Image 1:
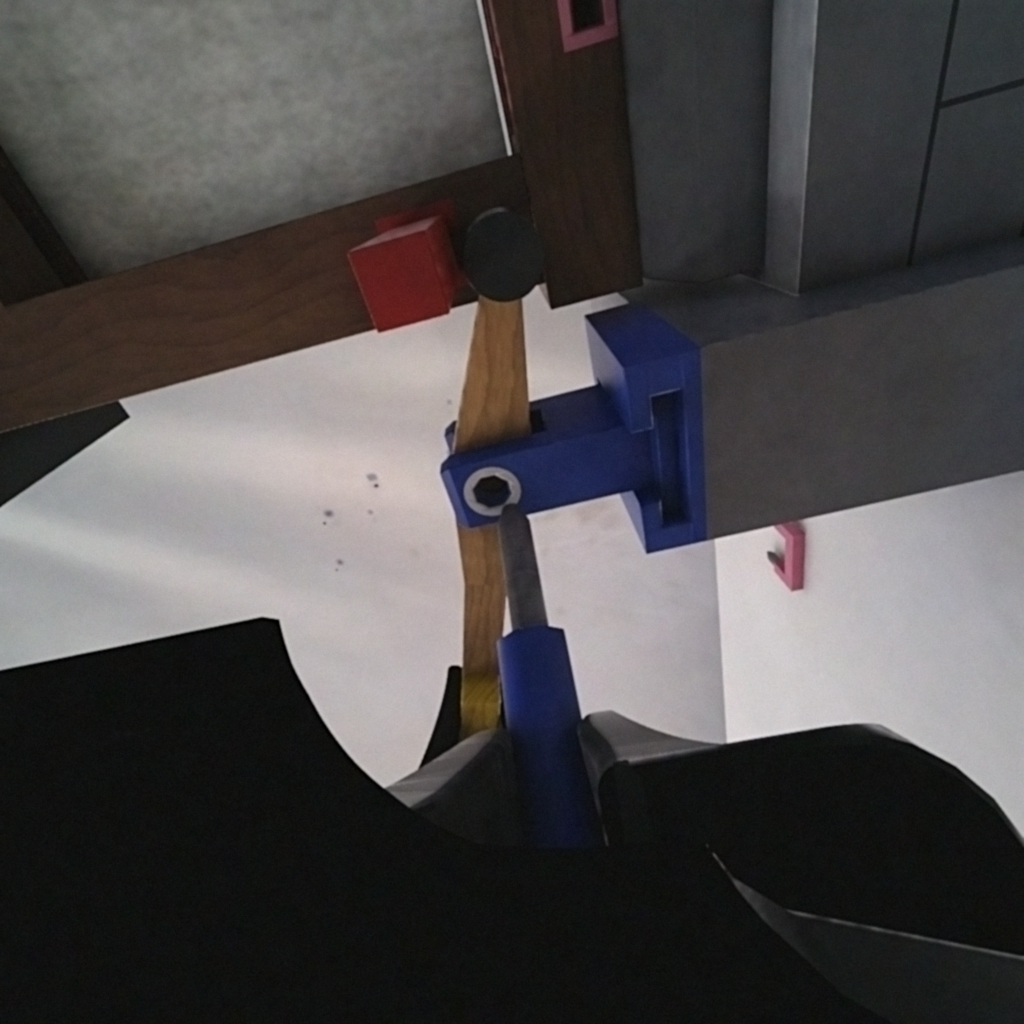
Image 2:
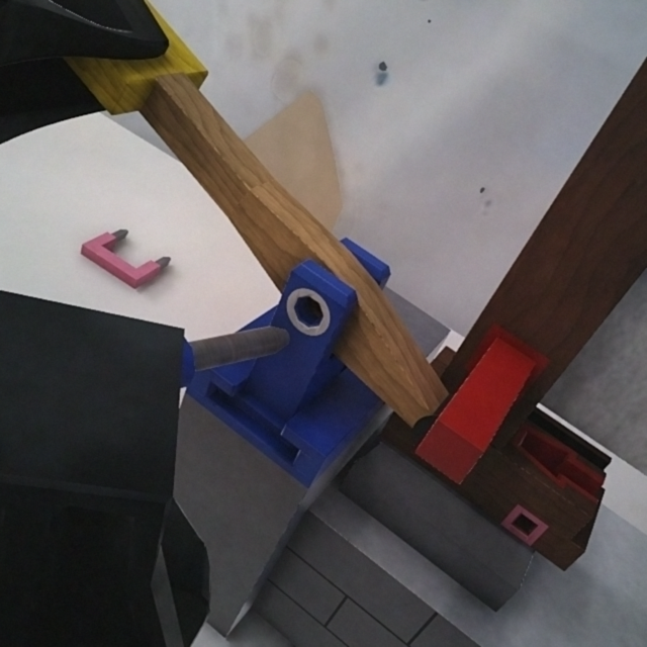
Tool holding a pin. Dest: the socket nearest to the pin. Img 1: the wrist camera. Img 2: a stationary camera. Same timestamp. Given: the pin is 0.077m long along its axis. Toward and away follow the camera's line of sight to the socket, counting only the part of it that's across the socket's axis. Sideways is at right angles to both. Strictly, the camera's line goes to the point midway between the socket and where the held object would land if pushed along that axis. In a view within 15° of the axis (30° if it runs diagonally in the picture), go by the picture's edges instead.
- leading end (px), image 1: (511, 507)
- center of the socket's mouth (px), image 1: (492, 492)
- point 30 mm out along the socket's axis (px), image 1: (497, 564)
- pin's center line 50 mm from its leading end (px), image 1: (544, 717)
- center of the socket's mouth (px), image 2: (308, 312)
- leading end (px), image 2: (285, 337)
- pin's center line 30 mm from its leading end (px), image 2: (195, 355)
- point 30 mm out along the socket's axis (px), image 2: (247, 355)
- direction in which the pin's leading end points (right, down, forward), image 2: [0.75, -0.15, 0.64]
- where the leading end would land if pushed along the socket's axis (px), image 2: (303, 323)
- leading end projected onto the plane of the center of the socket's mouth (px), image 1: (508, 487)
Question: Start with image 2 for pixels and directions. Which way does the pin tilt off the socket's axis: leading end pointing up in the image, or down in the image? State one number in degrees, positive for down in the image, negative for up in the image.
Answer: 19
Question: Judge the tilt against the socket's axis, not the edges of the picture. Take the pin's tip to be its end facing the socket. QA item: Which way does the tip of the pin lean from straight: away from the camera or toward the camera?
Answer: The tip leans 8° toward the camera.
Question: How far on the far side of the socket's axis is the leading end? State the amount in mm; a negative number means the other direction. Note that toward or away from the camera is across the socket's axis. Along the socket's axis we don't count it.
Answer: 4.1
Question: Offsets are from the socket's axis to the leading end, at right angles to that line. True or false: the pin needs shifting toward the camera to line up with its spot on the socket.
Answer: True
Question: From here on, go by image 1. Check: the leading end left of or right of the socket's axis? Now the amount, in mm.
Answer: right, 4.4 mm
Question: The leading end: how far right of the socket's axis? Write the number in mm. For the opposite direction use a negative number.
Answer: 4.4
